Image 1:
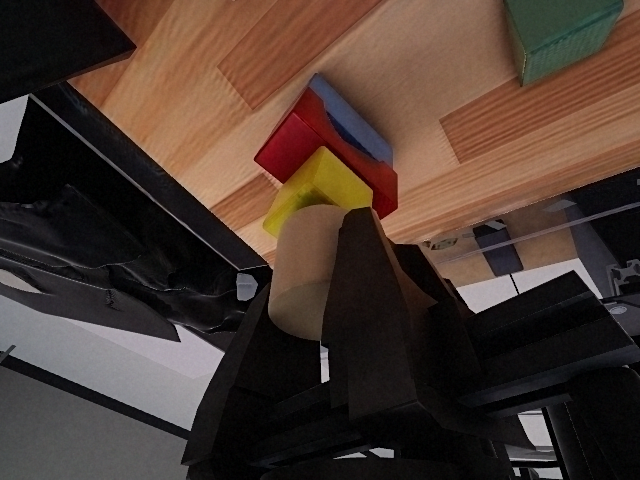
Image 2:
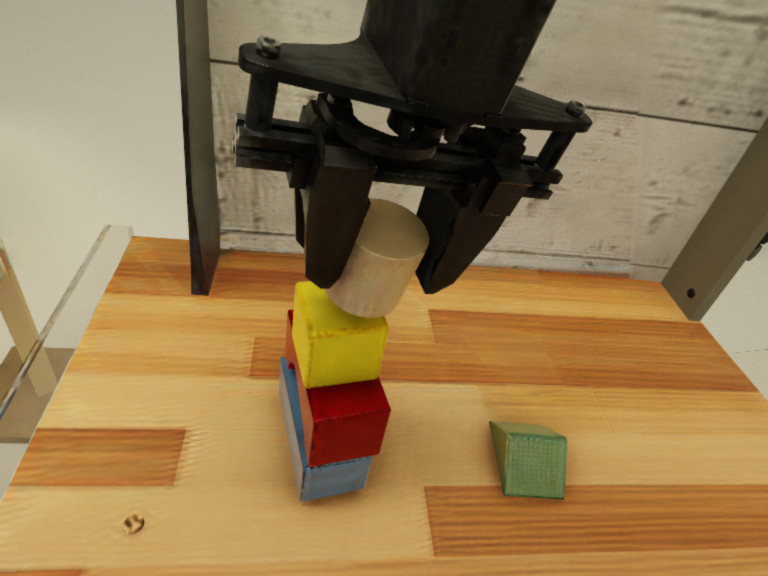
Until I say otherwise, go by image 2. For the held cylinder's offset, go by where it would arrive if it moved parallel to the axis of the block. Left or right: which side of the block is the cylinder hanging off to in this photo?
right

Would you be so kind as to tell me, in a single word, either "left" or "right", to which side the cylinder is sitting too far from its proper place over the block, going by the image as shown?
right

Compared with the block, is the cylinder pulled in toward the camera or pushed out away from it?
Pushed out

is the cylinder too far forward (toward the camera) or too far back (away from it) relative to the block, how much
too far back, 1.7 mm

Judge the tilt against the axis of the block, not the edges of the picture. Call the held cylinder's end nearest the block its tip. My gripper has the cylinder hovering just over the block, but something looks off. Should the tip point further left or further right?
Further right.

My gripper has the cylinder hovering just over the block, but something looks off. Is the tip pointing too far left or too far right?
Too far left.

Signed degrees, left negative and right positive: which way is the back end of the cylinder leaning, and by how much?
+9.7°

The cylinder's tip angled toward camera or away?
away

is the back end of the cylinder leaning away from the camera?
no
